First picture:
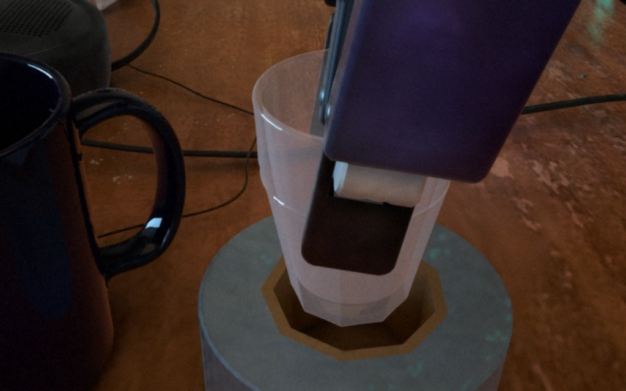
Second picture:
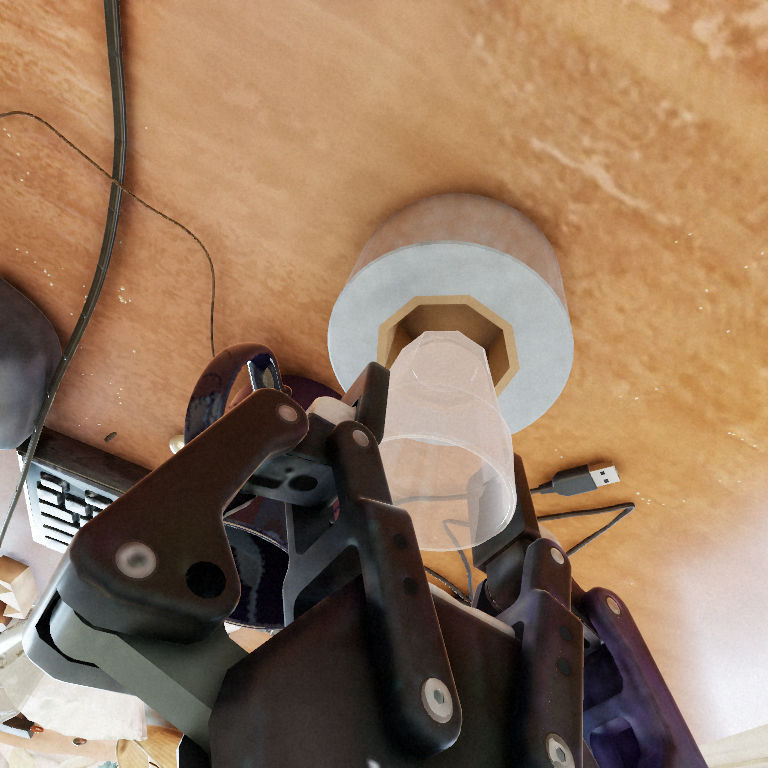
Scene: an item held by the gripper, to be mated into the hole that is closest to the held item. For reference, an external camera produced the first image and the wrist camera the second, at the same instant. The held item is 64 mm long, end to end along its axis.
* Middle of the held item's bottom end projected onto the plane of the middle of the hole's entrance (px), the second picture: [444, 361]
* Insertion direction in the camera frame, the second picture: [0.17, -0.60, 0.78]
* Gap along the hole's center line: 2.6 mm
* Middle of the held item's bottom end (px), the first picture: [349, 286]
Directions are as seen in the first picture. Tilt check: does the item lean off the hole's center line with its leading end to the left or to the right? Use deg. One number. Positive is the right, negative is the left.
1
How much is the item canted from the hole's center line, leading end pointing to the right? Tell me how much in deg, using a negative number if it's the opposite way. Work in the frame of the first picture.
1
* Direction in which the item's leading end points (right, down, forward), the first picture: [0.00, 0.81, 0.58]
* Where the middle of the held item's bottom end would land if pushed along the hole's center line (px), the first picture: [349, 293]
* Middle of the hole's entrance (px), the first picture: [354, 290]
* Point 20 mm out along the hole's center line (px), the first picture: [358, 237]
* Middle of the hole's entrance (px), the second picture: [445, 357]
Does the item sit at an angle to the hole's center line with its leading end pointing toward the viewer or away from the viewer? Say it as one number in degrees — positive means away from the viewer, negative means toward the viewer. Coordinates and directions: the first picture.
1
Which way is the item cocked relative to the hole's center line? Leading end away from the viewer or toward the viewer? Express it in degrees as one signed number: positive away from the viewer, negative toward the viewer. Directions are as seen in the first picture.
1
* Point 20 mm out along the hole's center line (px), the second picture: [440, 389]
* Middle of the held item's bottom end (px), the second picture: [444, 365]
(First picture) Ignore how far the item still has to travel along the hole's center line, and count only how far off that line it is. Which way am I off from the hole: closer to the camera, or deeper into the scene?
Closer to the camera.
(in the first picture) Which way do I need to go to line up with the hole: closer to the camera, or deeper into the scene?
Deeper into the scene.
